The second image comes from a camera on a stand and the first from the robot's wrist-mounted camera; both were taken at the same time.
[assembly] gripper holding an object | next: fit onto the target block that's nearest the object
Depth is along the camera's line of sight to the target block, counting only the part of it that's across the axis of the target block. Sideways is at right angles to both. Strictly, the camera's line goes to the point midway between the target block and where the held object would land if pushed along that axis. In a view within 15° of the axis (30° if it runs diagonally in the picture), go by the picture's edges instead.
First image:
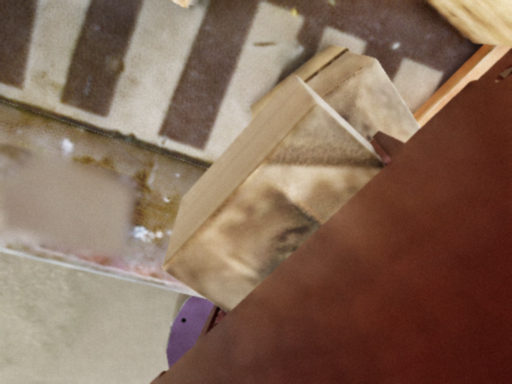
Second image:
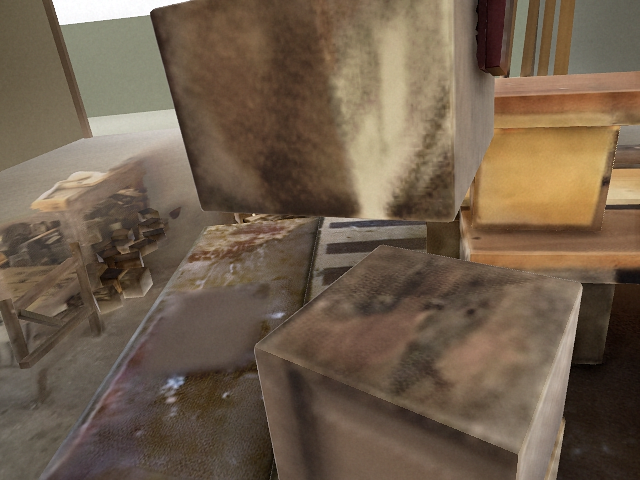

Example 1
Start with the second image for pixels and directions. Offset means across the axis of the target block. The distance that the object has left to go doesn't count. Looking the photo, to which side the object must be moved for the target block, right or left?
Right
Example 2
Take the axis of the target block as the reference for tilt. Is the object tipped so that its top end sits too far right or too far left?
left
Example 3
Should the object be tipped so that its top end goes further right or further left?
right
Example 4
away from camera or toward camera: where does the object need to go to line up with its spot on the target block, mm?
toward camera, 33.8 mm
